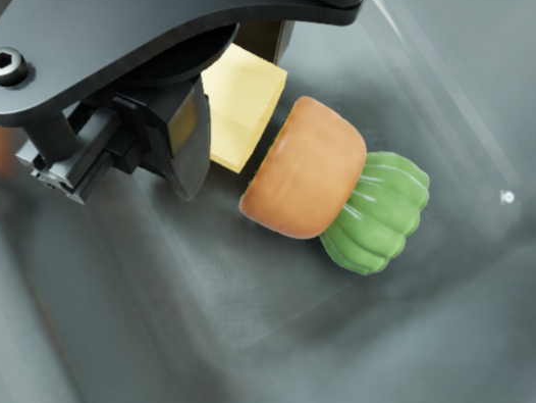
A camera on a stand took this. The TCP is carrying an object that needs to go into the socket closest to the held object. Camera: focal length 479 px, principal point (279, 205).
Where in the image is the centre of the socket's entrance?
(268, 151)
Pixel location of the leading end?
(262, 124)
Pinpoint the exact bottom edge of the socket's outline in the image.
(240, 200)
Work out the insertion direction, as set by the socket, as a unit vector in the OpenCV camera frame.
[0.87, 0.49, 0.10]
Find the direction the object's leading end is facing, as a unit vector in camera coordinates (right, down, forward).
[0.89, 0.45, 0.02]
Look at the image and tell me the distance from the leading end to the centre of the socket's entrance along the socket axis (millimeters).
4.8 mm
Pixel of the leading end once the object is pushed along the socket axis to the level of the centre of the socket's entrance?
(278, 133)
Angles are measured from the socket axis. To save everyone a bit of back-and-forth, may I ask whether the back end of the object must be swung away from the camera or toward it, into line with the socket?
Toward
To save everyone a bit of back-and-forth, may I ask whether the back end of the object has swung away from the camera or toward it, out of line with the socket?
Away
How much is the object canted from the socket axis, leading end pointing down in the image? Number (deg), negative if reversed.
-3.1
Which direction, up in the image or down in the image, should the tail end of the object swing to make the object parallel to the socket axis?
Up
